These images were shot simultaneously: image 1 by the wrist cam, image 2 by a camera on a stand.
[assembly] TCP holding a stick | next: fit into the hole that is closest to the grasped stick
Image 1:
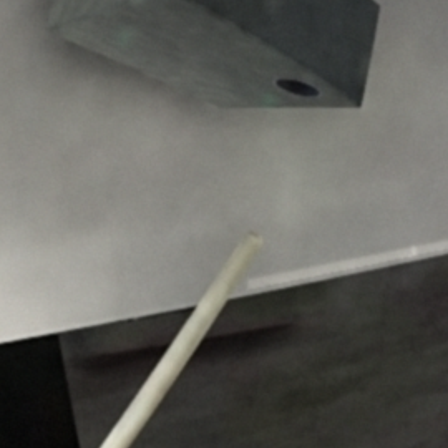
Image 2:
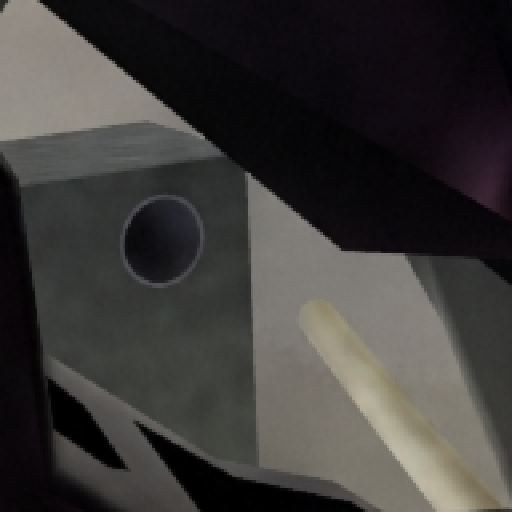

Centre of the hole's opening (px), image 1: (297, 87)
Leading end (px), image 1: (256, 234)
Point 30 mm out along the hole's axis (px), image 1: (259, 239)
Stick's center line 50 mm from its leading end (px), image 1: (122, 435)
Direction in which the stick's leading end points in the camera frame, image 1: [0.49, -0.82, -0.29]
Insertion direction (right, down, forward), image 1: [0.27, -0.96, -0.10]
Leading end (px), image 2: (312, 311)
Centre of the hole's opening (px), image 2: (162, 240)
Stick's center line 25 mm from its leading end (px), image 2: (426, 455)
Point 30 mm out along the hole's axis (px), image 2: (311, 297)
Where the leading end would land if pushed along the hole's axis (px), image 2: (167, 255)
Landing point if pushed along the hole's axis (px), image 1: (293, 89)

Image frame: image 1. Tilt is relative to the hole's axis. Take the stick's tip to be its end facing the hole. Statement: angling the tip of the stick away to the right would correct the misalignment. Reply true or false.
false

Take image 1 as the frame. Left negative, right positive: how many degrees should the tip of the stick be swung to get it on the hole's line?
-17.0°

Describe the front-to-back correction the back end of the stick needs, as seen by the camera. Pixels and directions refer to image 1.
Leaning toward the camera

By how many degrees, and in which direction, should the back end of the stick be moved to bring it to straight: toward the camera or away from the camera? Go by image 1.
7.9°, toward the camera

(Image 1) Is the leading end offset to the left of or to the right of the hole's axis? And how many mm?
Left, 0.7 mm

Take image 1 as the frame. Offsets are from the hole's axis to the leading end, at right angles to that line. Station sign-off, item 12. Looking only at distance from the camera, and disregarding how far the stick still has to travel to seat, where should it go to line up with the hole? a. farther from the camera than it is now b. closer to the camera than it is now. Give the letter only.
b

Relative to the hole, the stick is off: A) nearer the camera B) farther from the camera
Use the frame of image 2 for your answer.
B
